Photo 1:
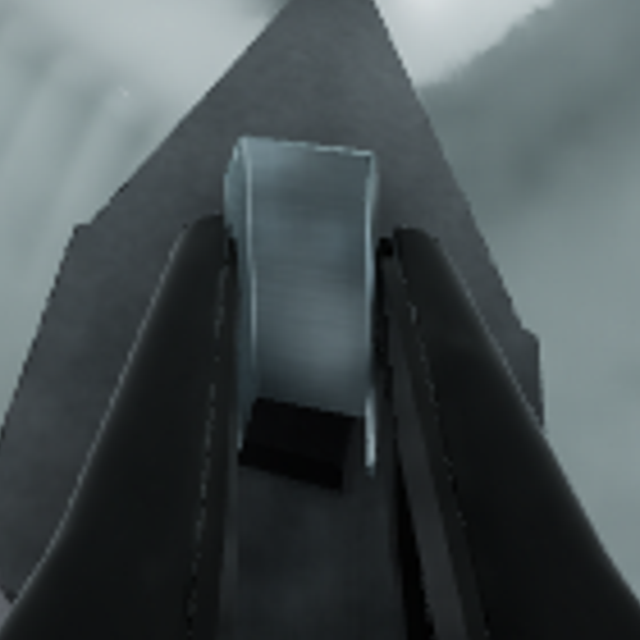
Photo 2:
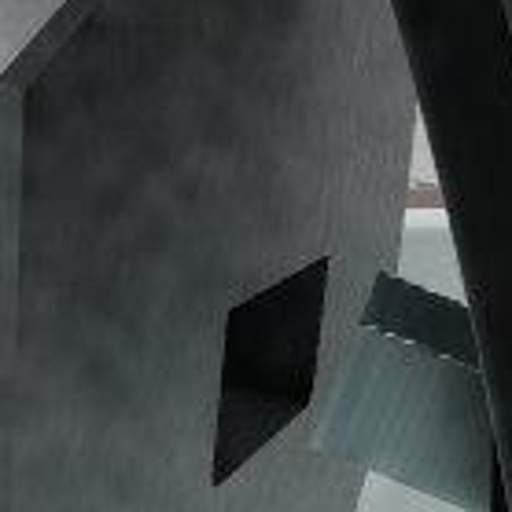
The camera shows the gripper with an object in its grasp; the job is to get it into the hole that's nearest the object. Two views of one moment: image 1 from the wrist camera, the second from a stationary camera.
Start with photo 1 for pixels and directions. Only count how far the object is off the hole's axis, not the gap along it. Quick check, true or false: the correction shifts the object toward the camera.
False
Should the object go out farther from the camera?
Yes
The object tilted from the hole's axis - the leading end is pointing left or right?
right
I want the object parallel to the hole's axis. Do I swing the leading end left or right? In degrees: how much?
10 degrees left
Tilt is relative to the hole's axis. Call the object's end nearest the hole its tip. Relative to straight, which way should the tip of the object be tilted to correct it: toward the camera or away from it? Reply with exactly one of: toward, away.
away
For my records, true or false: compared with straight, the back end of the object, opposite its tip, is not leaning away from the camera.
False
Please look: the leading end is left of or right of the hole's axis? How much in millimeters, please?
3.0 mm right
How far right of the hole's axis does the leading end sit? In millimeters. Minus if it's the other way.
3.0
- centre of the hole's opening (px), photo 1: x=278, y=423
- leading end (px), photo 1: x=309, y=432
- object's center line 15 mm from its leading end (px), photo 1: x=305, y=300
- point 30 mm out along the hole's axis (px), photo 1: x=312, y=233
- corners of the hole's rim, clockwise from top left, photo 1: x=212, y=359, x=360, y=397, x=352, y=495, x=193, y=452
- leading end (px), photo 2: x=347, y=351
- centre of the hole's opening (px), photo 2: x=275, y=362
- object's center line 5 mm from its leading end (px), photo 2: x=446, y=392
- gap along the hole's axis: 4.3 mm
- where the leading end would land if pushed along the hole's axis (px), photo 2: x=260, y=333
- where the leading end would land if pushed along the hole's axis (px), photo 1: x=304, y=456
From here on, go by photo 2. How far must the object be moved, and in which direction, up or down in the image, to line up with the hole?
1.3 mm down
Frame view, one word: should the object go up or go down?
down
